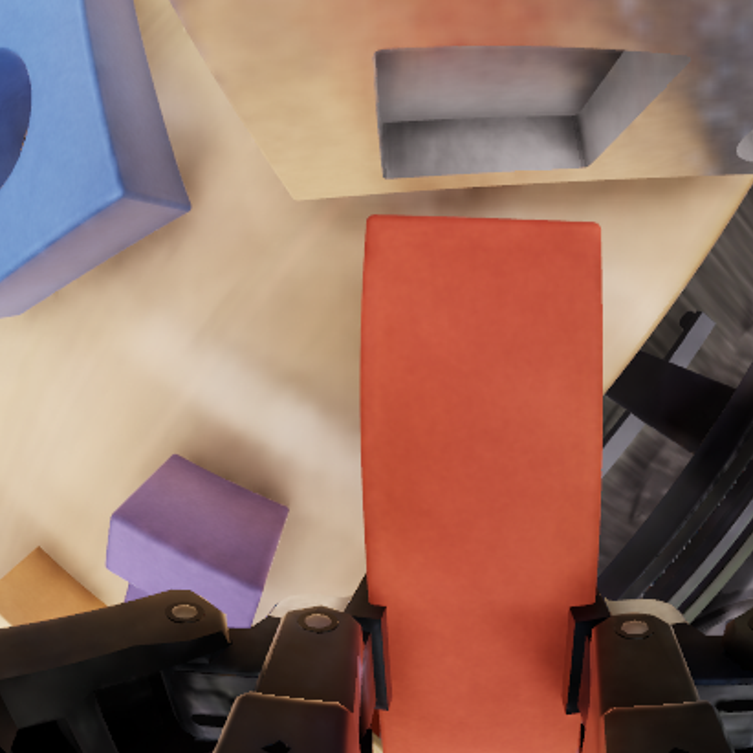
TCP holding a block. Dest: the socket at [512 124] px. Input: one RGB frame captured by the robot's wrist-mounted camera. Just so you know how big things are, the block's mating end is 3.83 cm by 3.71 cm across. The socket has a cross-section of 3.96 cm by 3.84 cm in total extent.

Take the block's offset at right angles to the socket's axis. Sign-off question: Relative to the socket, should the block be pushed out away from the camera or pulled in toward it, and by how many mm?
In toward the camera, 26.4 mm
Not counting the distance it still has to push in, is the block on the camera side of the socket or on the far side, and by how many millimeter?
On the far side, 26.4 mm.
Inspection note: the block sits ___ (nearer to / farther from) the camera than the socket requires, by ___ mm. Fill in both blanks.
Farther from, 26.4 mm
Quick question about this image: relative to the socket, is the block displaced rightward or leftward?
It's displaced leftward.
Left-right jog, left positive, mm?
-7.4 mm
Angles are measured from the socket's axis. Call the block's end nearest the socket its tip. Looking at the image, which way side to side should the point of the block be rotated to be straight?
Left
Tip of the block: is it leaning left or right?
Right.
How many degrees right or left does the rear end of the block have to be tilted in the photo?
8° right.
